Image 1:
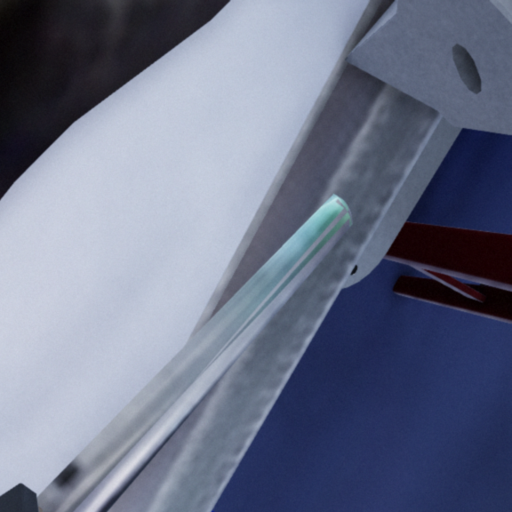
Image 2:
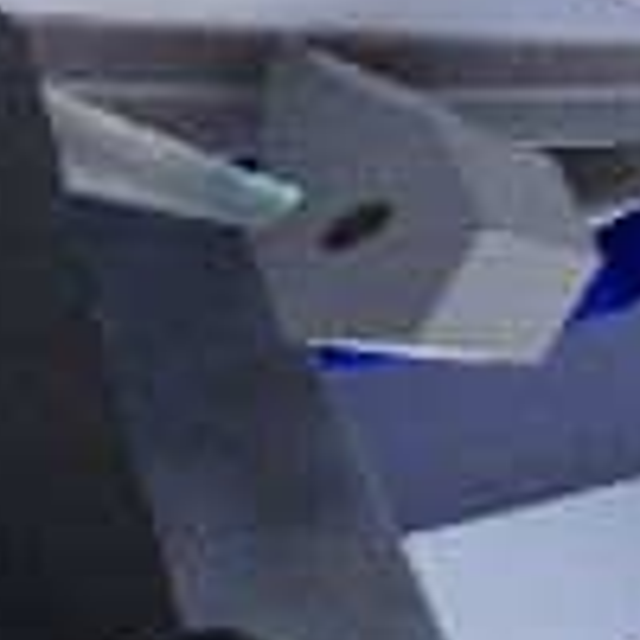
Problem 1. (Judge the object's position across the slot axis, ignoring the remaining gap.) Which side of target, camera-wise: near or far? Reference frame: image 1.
Near.
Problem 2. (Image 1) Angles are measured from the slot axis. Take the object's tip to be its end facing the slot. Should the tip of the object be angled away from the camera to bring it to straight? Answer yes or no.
no
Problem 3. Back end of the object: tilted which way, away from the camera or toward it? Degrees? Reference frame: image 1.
Toward the camera, 2°
